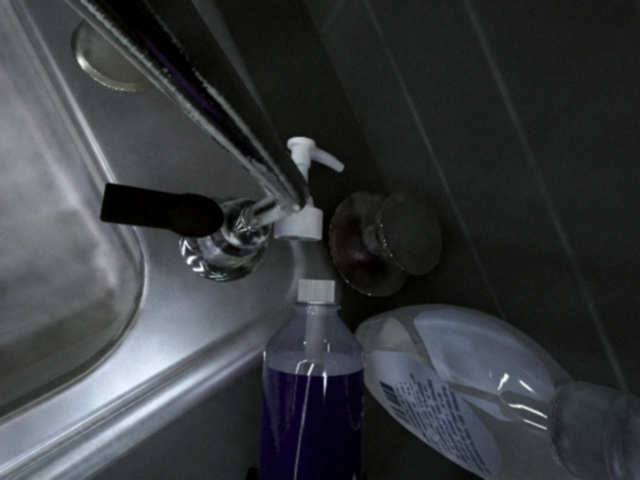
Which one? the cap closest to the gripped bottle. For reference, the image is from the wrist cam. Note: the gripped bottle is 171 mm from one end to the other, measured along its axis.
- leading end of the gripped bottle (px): (317, 279)
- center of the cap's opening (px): (297, 238)
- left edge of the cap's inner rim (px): (277, 237)
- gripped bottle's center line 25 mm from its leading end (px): (315, 332)
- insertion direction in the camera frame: [0.04, -0.99, 0.10]
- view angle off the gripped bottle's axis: 90°
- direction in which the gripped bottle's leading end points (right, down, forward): [0.04, -0.99, 0.12]
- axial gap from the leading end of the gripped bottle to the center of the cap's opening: 20 mm
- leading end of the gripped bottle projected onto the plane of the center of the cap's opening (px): (319, 238)
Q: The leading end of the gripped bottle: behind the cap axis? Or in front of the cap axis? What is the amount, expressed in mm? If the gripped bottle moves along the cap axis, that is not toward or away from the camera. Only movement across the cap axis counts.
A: Hard to tell from this view: somewhere between 9 mm in front and 11 mm behind. I'd look again from closer, or from another side.
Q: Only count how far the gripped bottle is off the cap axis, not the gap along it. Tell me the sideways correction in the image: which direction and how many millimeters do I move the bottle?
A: Left, 11 mm
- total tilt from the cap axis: 1°
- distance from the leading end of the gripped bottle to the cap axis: 11 mm
